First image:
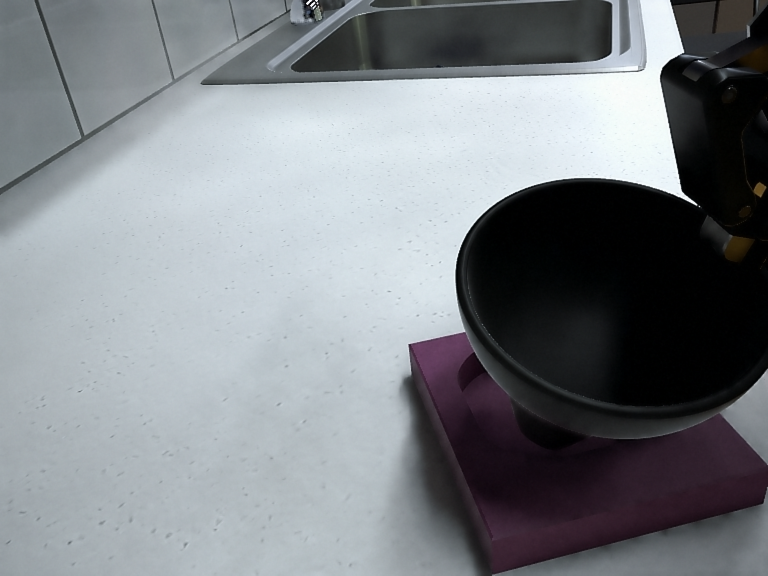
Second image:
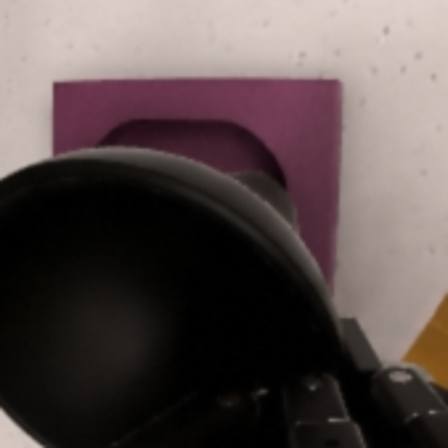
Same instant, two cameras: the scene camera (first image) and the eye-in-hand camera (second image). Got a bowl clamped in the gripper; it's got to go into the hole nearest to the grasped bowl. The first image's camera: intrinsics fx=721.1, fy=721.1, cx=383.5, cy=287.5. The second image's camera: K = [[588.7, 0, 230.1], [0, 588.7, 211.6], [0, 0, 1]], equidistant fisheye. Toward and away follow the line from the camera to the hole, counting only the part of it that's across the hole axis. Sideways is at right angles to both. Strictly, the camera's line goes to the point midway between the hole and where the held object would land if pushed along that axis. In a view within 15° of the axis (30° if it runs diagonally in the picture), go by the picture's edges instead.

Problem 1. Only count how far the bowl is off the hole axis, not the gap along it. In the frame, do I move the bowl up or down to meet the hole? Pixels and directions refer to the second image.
up
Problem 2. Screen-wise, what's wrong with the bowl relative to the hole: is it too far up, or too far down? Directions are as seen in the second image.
It's too far down on the screen.
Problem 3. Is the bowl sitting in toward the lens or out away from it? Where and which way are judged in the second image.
in
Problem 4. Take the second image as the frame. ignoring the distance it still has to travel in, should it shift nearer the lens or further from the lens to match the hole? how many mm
further from the lens, 5 mm
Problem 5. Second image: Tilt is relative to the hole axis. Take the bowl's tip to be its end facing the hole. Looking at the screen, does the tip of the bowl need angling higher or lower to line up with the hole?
Lower
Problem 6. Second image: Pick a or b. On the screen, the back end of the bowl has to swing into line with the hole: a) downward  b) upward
b
